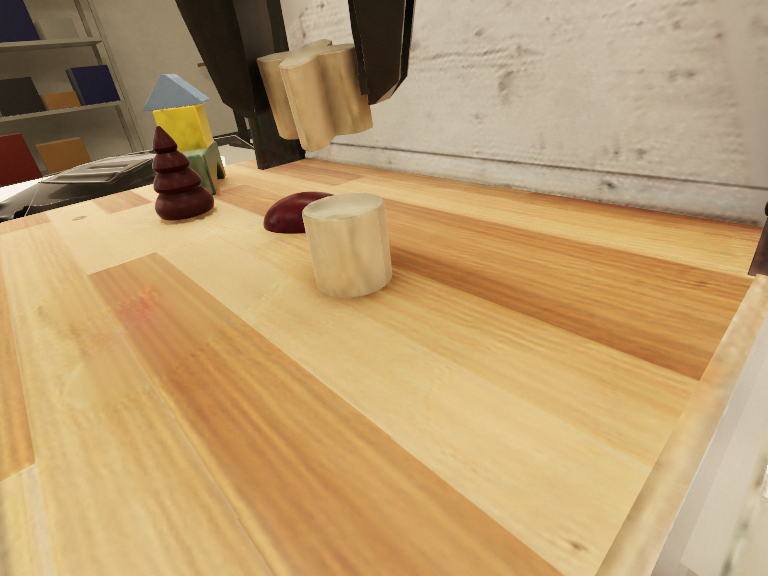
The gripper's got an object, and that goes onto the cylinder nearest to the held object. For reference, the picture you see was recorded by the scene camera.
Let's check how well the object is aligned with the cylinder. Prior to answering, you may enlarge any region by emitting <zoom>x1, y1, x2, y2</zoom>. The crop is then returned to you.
<zoom>190, 0, 460, 270</zoom>
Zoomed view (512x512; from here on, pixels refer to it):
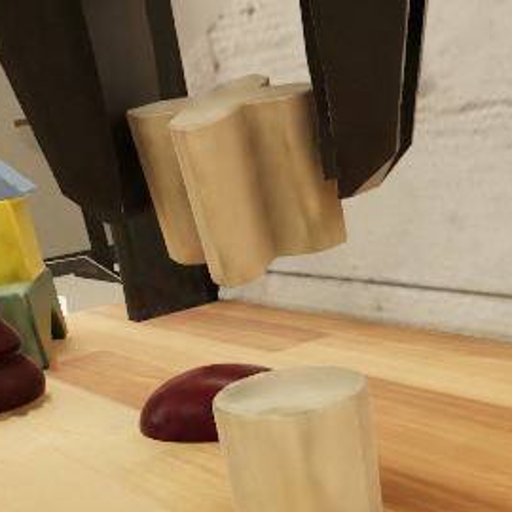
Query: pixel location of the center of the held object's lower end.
[257, 249]
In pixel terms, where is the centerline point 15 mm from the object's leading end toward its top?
[236, 161]
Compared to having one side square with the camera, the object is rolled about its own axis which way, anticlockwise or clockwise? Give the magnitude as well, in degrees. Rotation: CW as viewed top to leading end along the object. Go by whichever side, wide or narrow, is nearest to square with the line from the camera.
anticlockwise, 25 degrees
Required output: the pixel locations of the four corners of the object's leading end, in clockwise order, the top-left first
[167, 257], [282, 214], [351, 240], [227, 291]
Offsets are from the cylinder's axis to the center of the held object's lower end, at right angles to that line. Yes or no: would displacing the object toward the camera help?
Yes
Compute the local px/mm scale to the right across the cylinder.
5.5
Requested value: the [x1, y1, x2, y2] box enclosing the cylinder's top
[211, 363, 367, 416]
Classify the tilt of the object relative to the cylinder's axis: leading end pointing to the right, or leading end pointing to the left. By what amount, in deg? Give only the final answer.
right, 4 degrees
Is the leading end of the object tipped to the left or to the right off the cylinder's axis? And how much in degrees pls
right, 4 degrees
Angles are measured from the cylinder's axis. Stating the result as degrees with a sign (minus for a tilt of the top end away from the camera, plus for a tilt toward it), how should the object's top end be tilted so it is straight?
-11°
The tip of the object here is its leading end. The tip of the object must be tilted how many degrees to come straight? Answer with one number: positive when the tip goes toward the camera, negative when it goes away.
+11°
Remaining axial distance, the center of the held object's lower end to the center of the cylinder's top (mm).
23 mm
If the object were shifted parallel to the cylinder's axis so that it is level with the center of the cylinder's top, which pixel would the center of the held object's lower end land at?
[278, 374]
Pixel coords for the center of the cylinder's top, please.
[289, 387]
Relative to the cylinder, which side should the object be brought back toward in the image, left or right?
Right
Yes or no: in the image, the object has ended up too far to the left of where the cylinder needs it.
Yes
